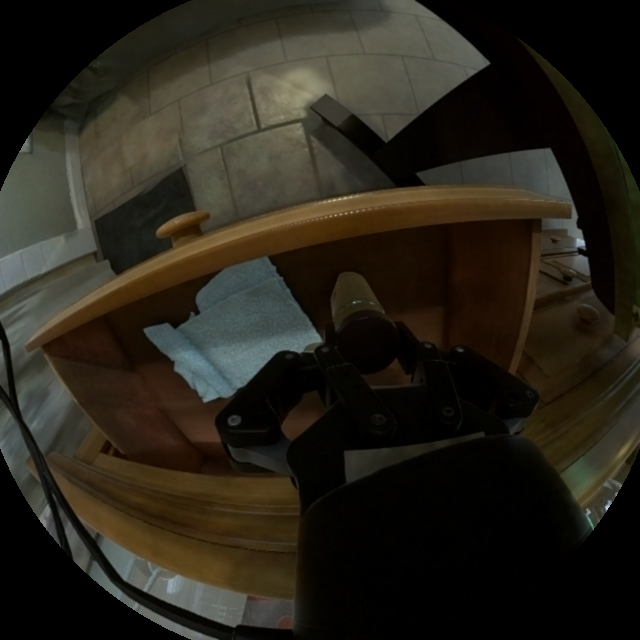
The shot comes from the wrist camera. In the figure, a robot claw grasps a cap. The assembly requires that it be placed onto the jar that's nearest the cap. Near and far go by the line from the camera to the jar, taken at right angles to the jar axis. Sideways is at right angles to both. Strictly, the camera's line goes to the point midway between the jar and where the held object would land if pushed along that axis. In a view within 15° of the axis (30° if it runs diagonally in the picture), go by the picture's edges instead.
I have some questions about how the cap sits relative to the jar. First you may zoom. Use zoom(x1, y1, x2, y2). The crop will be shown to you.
zoom(330, 280, 430, 380)
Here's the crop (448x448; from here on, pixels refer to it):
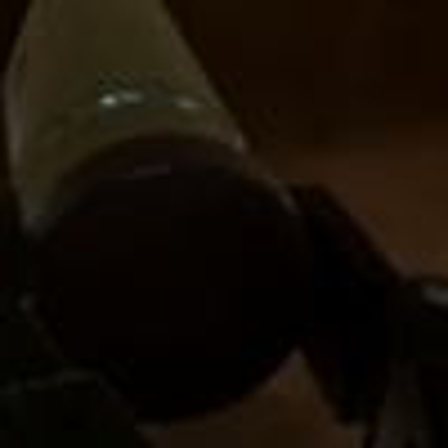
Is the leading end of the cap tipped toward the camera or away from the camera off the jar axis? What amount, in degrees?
away, 3°
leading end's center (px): [159, 264]
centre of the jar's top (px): [150, 237]
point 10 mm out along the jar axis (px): [161, 271]
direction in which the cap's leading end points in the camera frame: [0.00, -0.42, 0.91]
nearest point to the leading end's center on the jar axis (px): [160, 268]
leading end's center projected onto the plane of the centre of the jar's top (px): [149, 233]
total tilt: 3°
